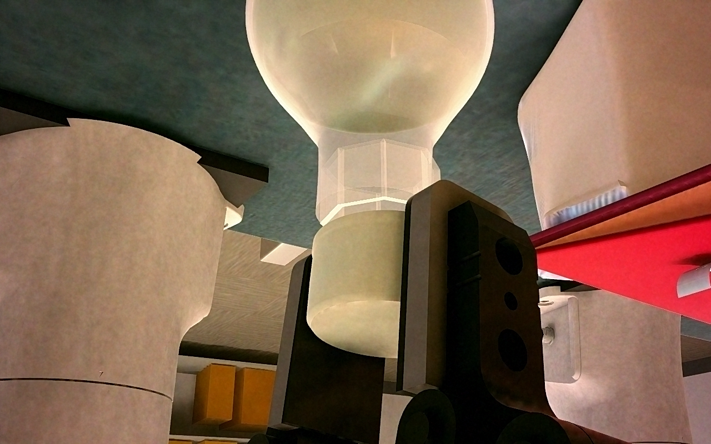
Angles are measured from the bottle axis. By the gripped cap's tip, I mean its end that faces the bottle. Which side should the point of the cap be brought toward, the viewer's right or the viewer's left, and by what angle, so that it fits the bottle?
The viewer's left, 4°

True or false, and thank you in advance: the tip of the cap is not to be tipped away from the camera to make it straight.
True

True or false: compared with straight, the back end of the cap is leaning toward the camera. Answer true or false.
true

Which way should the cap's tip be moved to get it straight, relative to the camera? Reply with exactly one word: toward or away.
toward

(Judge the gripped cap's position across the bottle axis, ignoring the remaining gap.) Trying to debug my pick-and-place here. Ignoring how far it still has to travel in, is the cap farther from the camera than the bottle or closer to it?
Closer

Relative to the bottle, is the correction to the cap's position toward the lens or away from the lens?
Away from the lens

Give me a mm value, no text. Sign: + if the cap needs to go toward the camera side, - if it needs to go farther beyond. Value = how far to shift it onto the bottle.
-6.8

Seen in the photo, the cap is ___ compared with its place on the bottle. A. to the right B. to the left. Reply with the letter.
A

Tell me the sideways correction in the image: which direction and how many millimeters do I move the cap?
Left, 2.0 mm
